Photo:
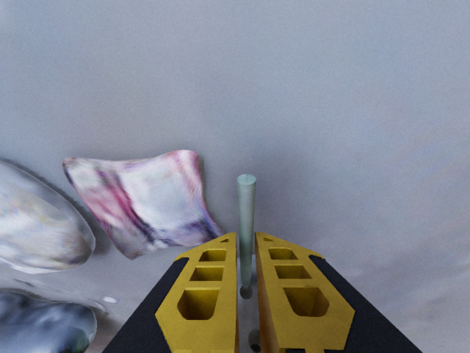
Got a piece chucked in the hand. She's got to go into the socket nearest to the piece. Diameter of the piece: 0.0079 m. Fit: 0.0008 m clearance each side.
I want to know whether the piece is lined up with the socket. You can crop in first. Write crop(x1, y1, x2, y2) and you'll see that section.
crop(200, 230, 300, 330)
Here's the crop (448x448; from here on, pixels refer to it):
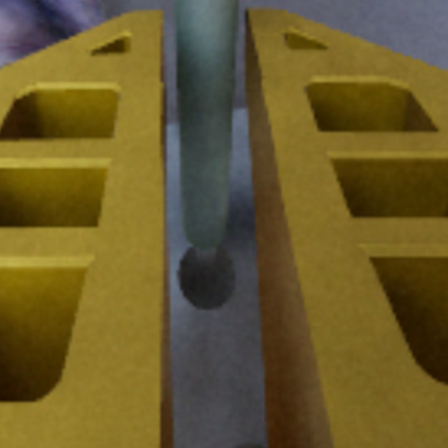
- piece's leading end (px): (204, 223)
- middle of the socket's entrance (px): (206, 274)
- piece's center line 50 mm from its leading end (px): (205, 57)
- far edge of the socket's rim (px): (205, 241)
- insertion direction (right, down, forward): [0.05, 0.87, 0.50]
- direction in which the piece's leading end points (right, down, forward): [0.04, 0.83, 0.56]
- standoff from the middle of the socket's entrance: 1 mm
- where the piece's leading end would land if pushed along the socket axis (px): (204, 225)

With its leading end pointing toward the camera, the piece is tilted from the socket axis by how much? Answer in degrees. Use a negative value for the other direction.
-4

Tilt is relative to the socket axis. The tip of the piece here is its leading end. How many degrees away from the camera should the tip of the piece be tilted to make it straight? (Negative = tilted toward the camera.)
-4°

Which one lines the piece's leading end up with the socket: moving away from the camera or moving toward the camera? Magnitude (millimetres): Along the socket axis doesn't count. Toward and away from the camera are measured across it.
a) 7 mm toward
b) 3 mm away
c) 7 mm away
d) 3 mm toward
a

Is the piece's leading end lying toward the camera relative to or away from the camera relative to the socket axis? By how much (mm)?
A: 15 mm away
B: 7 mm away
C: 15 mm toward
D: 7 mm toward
B

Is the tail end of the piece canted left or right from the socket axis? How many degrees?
right, 1°

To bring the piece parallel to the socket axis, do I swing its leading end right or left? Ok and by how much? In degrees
right, 1°
